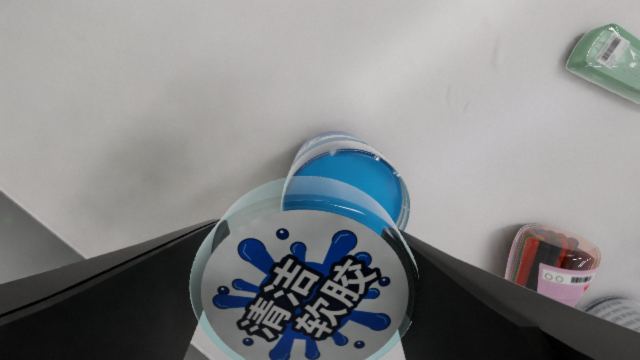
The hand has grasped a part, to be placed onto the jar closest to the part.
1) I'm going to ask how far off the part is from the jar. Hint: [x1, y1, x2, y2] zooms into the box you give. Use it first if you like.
[150, 40, 470, 360]
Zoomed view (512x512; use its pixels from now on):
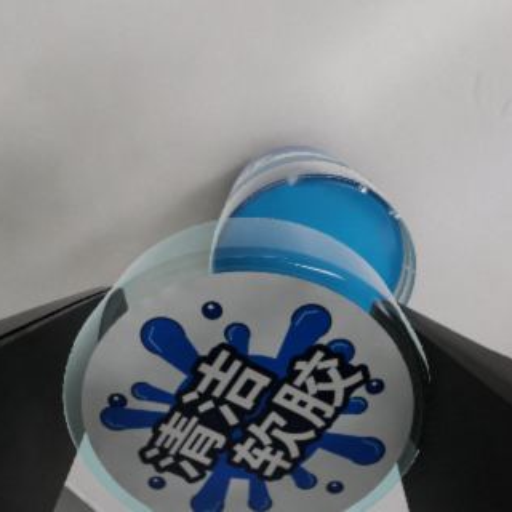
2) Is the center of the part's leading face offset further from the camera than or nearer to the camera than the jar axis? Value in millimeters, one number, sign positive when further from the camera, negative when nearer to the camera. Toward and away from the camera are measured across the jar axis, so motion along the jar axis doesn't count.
0
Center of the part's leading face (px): [252, 361]
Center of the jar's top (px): [313, 278]
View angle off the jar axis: 28°
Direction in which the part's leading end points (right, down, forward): [-0.01, -0.31, 0.95]
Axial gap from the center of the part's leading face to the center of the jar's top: 34 mm
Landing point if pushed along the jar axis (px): [255, 286]
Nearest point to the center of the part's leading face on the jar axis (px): [333, 351]
